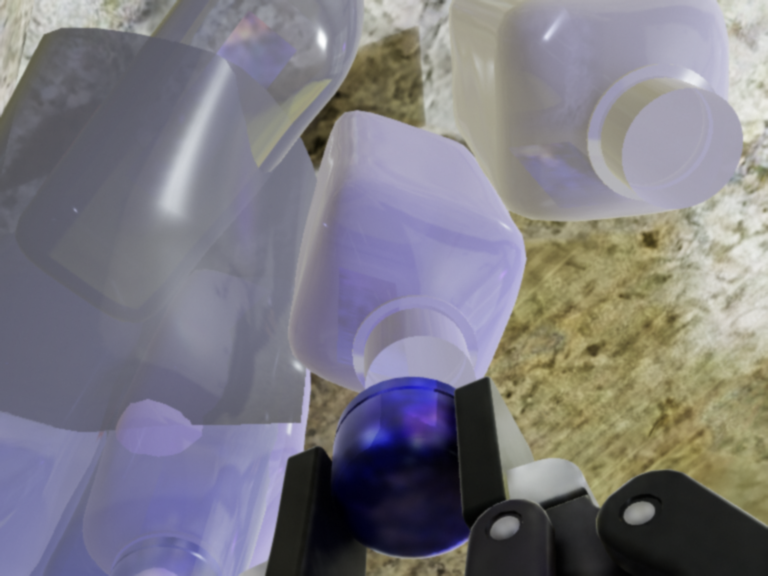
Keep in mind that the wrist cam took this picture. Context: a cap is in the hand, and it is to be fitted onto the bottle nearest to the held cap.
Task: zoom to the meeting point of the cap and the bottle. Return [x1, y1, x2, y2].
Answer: [240, 256, 560, 576]
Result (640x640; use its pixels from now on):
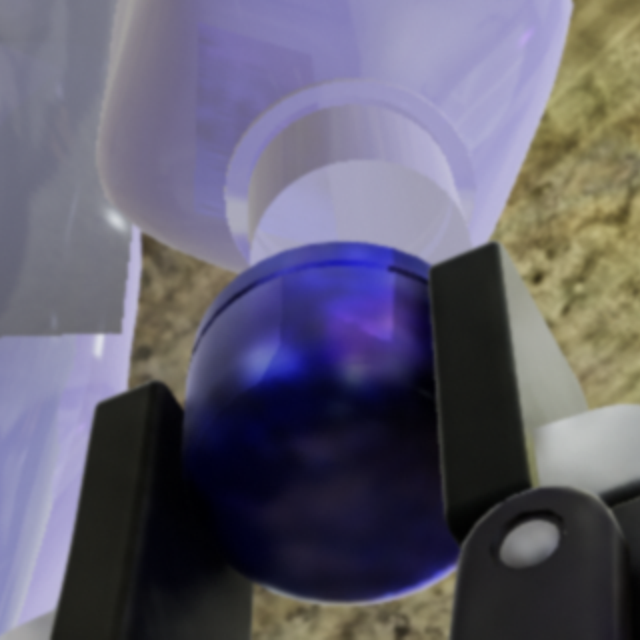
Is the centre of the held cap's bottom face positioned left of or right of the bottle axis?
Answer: left
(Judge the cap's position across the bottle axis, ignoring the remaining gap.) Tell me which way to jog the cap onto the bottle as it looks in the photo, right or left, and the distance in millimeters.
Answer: Right, 4 millimeters
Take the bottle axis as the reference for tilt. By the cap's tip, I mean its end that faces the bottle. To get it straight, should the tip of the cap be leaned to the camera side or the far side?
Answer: Lean it 4.5° to the far side.
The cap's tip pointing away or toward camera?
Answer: toward
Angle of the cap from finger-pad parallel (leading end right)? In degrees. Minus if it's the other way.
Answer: -0.2
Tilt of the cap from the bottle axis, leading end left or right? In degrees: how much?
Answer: right, 4.0°
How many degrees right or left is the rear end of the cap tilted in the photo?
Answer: 4.0° left.
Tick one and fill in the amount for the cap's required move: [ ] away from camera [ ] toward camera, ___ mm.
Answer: Away from camera, 3 mm
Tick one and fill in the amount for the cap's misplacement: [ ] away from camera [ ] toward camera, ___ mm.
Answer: Toward camera, 3 mm
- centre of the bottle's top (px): x=361, y=260
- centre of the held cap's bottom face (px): x=342, y=369
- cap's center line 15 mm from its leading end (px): x=343, y=467
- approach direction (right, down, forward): [-0.03, -0.37, 0.93]
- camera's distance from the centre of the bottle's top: 20.1 cm
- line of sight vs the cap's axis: 36.6°
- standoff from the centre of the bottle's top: 28 mm
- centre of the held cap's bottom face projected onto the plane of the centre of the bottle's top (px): x=327, y=240
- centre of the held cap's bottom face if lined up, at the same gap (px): x=382, y=392
